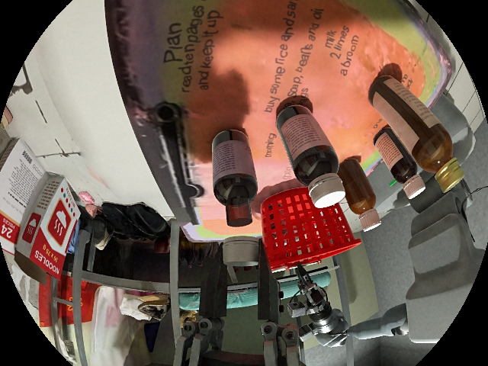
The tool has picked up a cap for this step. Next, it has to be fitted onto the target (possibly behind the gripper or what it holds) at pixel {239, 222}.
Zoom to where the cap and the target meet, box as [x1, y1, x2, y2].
[180, 190, 280, 290]
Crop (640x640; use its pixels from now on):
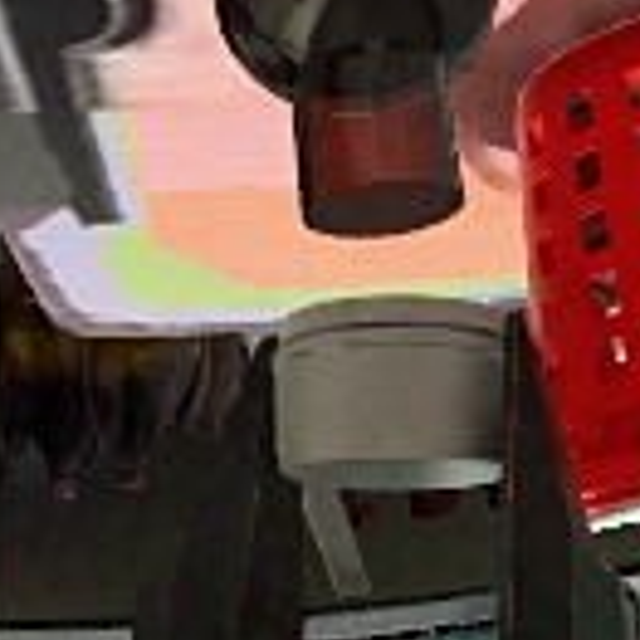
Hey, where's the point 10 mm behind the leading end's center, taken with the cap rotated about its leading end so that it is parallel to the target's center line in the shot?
[408, 404]
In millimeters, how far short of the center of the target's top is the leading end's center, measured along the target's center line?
17 mm
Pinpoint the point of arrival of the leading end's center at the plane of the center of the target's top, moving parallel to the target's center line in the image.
[382, 201]
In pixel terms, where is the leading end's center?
[398, 325]
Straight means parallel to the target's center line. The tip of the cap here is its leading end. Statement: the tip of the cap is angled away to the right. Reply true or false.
true
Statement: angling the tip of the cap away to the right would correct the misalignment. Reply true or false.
false
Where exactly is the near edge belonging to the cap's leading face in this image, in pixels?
[394, 291]
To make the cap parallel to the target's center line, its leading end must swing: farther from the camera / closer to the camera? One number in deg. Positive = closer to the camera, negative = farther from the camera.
2
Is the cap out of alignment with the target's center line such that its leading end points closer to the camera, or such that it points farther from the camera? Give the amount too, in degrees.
2° farther
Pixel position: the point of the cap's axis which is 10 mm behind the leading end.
[398, 404]
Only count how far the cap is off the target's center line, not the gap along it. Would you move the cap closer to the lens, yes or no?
No
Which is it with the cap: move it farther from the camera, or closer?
Move it farther from the camera, 4 mm.
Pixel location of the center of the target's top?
[383, 211]
